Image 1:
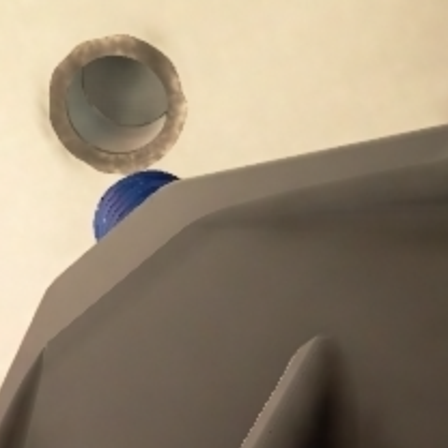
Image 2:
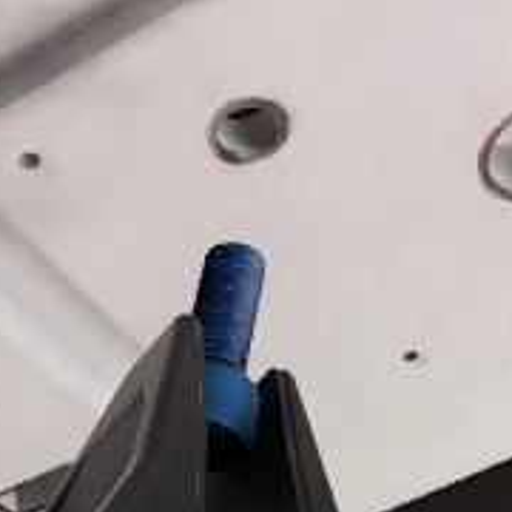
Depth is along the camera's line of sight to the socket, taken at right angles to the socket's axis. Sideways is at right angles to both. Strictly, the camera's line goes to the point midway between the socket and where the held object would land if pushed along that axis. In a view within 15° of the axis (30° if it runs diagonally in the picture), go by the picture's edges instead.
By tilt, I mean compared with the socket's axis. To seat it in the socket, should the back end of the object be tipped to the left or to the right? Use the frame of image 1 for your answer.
left
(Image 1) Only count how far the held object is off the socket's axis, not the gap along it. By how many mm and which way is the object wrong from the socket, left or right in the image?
5.9 mm right
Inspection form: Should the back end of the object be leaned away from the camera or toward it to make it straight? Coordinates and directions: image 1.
The back end should be leaned 9° away from the camera.
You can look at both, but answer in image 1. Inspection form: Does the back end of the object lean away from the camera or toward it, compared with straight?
The back end leans 9° toward the camera.
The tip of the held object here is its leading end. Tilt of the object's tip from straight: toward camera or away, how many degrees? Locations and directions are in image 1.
Away, 9°
